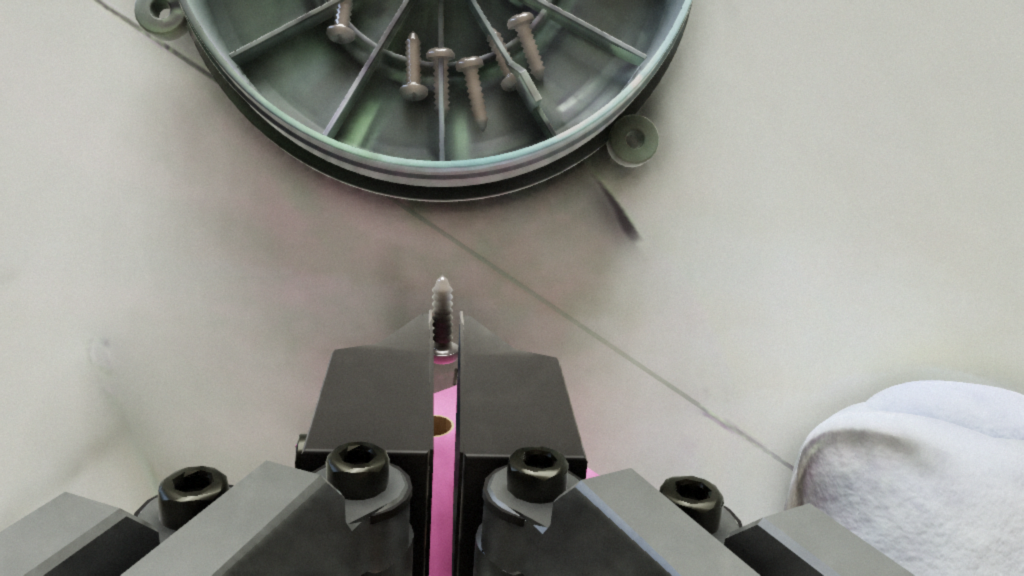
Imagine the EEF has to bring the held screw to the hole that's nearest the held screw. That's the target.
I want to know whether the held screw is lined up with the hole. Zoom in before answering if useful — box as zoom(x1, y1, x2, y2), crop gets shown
zoom(280, 200, 590, 510)
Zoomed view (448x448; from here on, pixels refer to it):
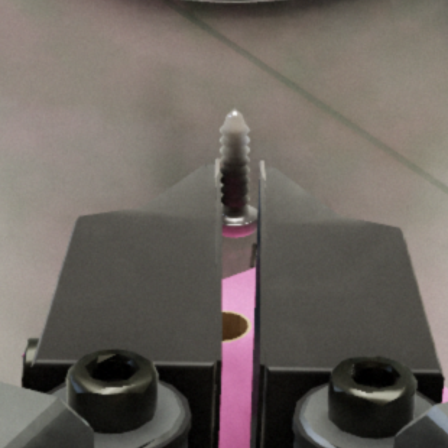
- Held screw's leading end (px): [235, 230]
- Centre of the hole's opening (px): [221, 326]
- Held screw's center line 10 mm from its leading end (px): [234, 152]
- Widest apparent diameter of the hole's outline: 54 px
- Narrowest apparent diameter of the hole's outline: 29 px
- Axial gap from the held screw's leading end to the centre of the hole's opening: 16 mm
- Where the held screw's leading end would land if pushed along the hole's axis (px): [237, 343]

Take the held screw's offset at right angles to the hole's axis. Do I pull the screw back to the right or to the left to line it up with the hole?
left

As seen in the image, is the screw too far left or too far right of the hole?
Too far right

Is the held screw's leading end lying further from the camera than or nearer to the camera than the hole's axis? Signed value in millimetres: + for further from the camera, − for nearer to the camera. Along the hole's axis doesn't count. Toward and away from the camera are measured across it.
-4
